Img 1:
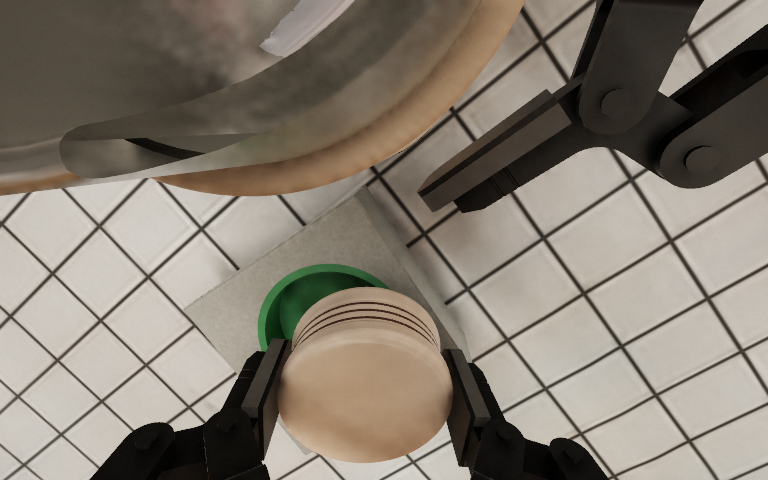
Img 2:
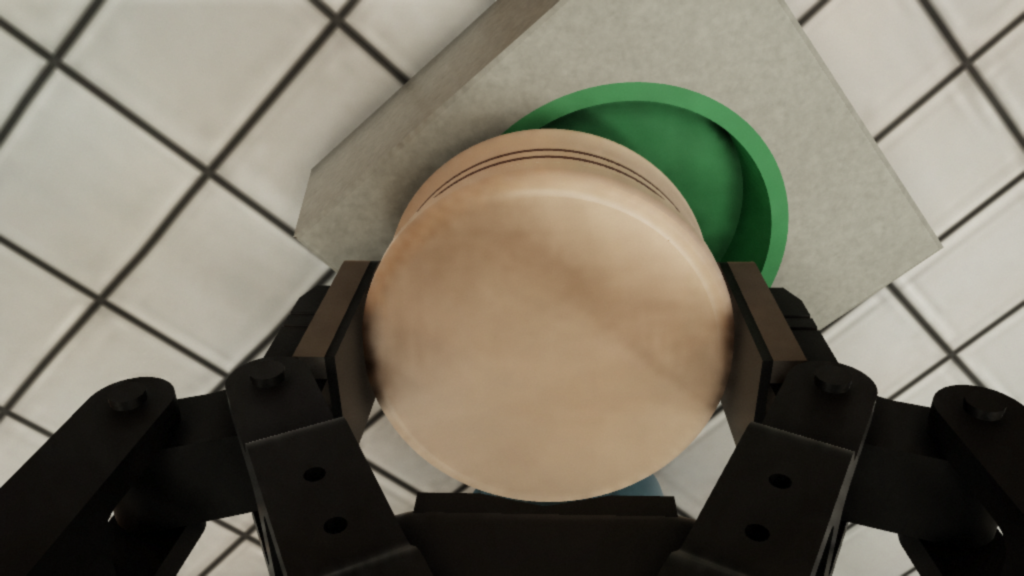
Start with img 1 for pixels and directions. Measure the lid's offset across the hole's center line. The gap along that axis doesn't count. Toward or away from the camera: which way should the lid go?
Away from the camera
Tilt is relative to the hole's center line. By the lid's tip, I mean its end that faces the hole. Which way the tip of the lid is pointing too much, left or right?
It points too much to the left.
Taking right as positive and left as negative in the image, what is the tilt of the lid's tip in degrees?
-9°
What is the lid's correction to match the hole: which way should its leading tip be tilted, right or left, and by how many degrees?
Right, 9 degrees
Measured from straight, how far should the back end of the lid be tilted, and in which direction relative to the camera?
6°, toward the camera
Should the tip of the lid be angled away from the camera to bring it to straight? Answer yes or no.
yes
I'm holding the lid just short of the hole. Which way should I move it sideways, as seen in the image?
Left.
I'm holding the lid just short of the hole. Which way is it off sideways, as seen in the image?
Right.
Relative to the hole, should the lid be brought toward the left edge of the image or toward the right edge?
It should be brought toward the left edge.
